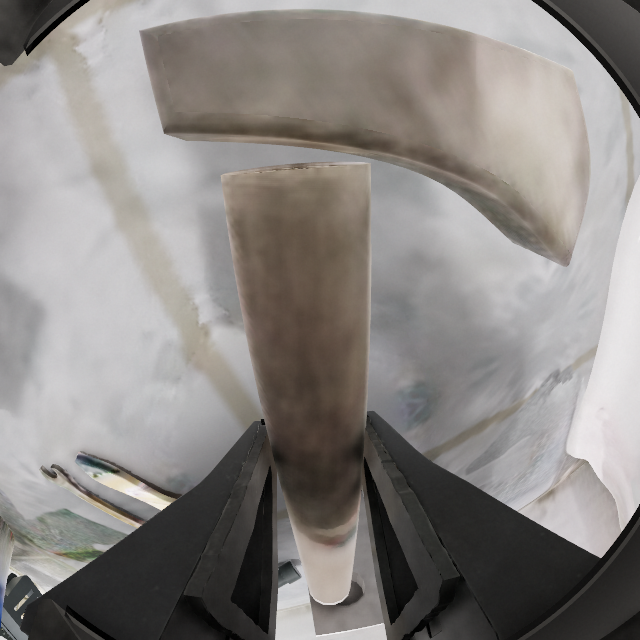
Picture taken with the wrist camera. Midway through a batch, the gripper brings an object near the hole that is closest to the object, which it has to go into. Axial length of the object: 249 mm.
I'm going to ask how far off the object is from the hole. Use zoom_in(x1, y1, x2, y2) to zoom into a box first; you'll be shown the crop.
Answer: zoom_in(280, 530, 390, 640)
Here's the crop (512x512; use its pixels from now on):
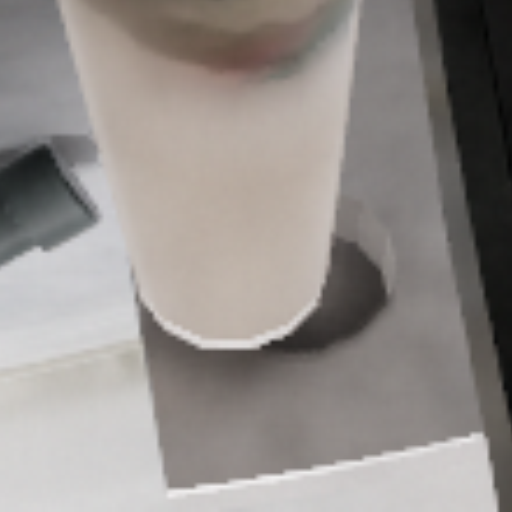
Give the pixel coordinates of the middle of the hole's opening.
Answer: (297, 267)
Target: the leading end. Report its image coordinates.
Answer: (231, 266)
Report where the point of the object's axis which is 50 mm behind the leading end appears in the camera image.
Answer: (210, 159)
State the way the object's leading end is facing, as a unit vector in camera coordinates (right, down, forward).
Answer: [0.07, 0.87, 0.48]
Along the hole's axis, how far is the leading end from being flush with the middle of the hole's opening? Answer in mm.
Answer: Hard to tell when looking along the axis: about 0 to 18 mm. A side view would settle it.
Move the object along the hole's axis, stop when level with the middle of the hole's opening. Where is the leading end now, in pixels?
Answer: (233, 277)
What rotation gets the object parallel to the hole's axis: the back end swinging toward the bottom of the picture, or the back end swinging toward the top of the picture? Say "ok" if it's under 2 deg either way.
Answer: ok
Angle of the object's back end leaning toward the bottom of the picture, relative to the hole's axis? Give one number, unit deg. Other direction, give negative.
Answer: 0.1
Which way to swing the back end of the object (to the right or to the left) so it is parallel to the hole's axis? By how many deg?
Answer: Right, 0.4 deg
